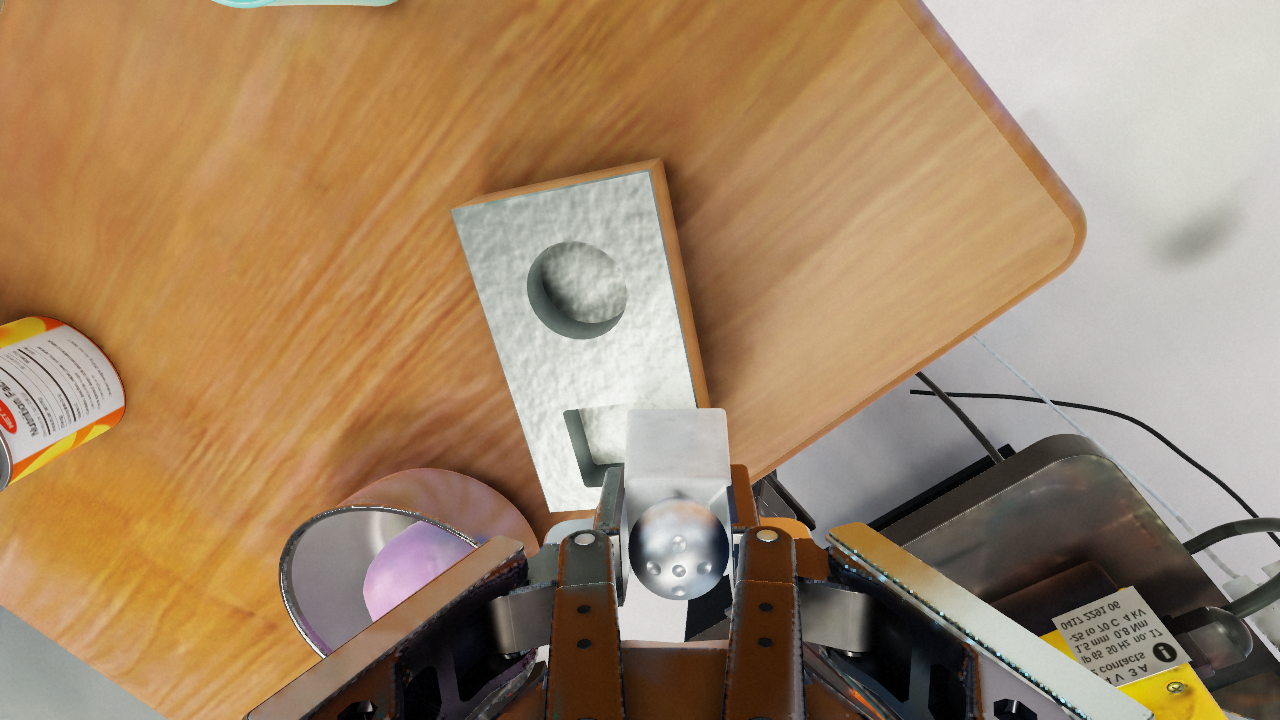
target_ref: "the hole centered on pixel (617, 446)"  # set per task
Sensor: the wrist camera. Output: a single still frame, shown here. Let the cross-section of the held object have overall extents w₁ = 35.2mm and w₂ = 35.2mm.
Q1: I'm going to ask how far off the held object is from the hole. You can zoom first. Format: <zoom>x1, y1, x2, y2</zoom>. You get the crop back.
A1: <zoom>440, 220, 940, 720</zoom>
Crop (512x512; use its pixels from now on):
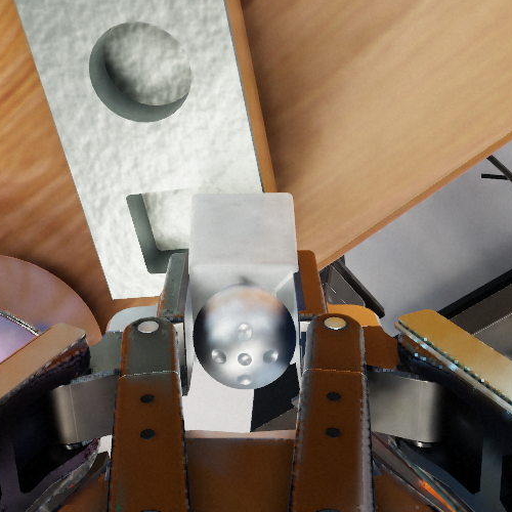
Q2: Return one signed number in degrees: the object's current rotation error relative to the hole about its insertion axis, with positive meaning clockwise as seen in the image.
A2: 10
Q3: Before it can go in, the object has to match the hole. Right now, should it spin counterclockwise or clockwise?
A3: counterclockwise
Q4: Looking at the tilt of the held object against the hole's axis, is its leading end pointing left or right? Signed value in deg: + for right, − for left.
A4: -3
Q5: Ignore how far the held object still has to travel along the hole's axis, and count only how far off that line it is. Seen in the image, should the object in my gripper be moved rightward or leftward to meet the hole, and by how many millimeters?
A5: Leftward, 22.2 mm
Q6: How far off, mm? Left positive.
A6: -22.2 mm
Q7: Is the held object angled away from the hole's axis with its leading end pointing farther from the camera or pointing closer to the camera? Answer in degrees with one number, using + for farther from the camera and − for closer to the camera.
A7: 14
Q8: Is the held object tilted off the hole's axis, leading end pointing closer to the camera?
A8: No
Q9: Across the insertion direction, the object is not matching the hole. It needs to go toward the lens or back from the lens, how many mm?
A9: Back from the lens, 11.2 mm.
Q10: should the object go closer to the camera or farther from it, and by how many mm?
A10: farther from the camera, 11.2 mm
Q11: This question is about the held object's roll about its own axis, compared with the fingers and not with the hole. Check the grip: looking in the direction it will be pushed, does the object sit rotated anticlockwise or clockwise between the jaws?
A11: It sits rotated clockwise between the jaws.
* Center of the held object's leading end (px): x=242, y=240
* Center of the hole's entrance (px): x=181, y=231
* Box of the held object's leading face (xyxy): [191, 192, 292, 287]
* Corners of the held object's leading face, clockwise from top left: x=191, y=193, x=292, y=192, x=292, y=287, x=194, y=287
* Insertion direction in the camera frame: [0.16, -0.42, 0.89]
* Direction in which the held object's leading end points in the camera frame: [0.05, -0.21, 0.98]
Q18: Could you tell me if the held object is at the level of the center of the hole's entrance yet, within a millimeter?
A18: No
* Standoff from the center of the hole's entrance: 11.1 mm
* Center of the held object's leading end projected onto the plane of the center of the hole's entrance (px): x=245, y=224
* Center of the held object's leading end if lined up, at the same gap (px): x=175, y=248
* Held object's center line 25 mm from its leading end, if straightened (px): x=233, y=283
